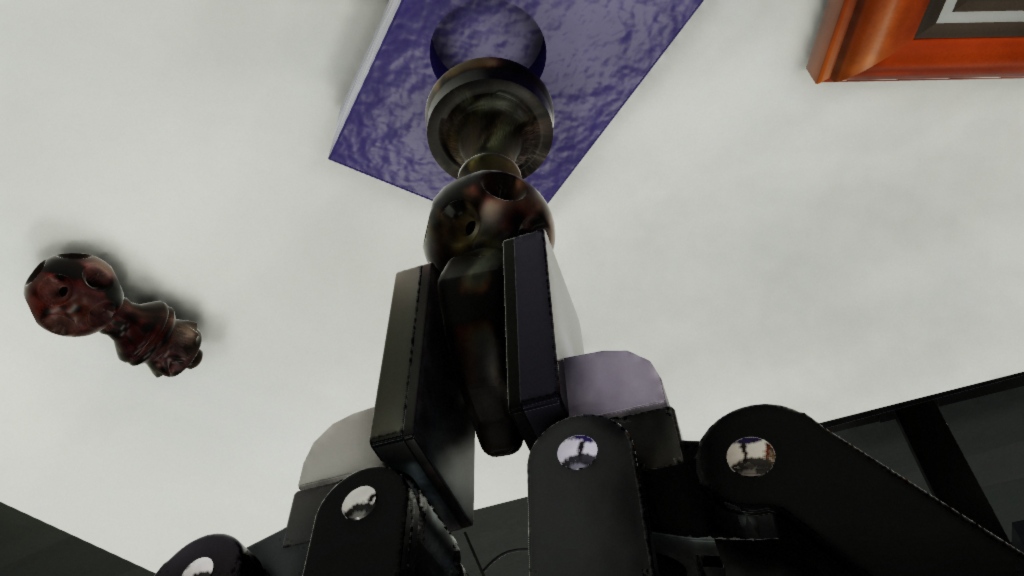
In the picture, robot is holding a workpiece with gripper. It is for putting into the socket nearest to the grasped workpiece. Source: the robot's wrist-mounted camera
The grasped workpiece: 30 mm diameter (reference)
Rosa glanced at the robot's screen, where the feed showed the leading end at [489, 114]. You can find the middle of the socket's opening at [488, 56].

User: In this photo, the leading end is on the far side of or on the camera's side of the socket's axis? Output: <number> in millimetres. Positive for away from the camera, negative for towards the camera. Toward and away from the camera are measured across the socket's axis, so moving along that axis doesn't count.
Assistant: -2

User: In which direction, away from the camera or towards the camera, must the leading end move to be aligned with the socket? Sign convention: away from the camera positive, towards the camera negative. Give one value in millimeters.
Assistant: 2

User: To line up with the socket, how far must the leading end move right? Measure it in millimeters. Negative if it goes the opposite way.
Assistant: 0

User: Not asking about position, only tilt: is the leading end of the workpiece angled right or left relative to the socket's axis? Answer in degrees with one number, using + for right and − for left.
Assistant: 0

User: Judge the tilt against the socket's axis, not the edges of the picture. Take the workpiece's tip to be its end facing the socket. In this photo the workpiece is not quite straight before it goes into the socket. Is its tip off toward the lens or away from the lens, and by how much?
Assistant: Away from the lens, 2°

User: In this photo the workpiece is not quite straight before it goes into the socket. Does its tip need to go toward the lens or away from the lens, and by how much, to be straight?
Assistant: Toward the lens, 2°
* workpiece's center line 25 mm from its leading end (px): [490, 177]
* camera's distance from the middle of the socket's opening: 20.1 cm
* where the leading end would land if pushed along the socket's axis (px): [488, 49]
